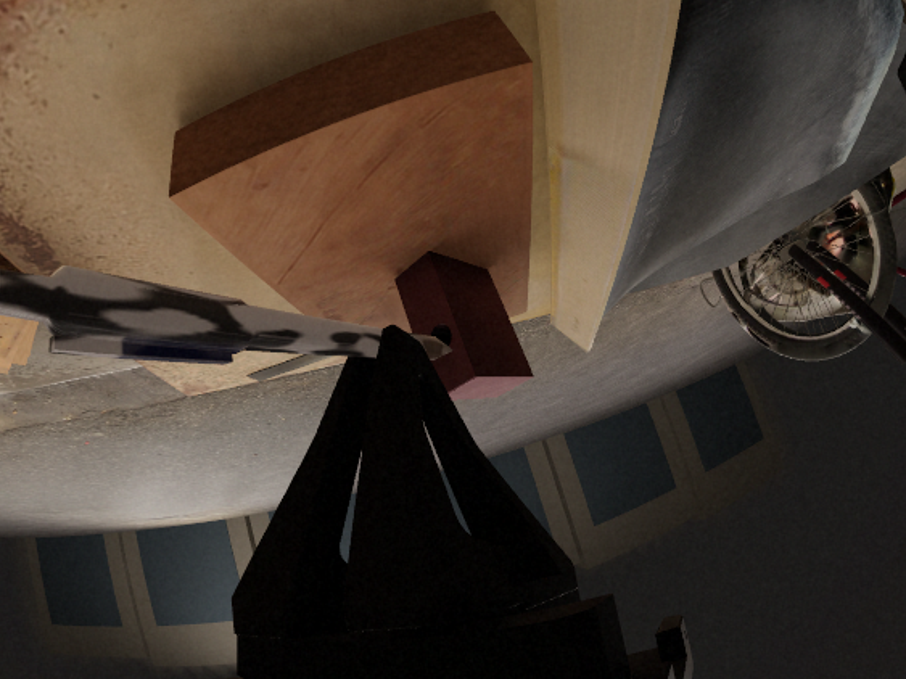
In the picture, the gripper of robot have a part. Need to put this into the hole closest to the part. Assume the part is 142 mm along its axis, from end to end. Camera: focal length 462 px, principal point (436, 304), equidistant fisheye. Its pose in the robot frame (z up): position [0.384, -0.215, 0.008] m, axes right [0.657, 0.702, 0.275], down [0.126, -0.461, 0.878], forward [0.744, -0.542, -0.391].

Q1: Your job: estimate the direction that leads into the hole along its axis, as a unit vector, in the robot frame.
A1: [1.00, 0.00, 0.00]

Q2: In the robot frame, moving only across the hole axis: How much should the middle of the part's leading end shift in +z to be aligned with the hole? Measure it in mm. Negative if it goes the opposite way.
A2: -7

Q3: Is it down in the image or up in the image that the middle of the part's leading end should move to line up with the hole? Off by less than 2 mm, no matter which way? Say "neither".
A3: Up

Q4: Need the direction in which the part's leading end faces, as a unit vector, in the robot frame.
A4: [0.96, -0.24, -0.12]

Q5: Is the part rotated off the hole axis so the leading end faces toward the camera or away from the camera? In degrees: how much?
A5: Away, 15°

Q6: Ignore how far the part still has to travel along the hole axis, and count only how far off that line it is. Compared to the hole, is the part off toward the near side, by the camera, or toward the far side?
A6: Toward the near side, 8 mm.

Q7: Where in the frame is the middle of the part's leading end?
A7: (451, 350)

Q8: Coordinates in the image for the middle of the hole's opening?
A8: (440, 337)

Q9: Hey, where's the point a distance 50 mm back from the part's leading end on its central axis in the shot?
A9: (375, 342)

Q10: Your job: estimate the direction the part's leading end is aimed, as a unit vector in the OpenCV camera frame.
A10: [0.43, 0.13, 0.89]

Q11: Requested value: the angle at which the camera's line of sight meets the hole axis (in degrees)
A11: 41°

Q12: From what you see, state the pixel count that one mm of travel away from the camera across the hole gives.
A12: 2.0

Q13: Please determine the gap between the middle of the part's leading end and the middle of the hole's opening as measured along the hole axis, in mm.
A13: 3 mm

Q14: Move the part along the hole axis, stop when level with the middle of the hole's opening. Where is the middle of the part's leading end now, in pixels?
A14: (455, 350)

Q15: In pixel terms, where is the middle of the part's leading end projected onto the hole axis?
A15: (436, 337)
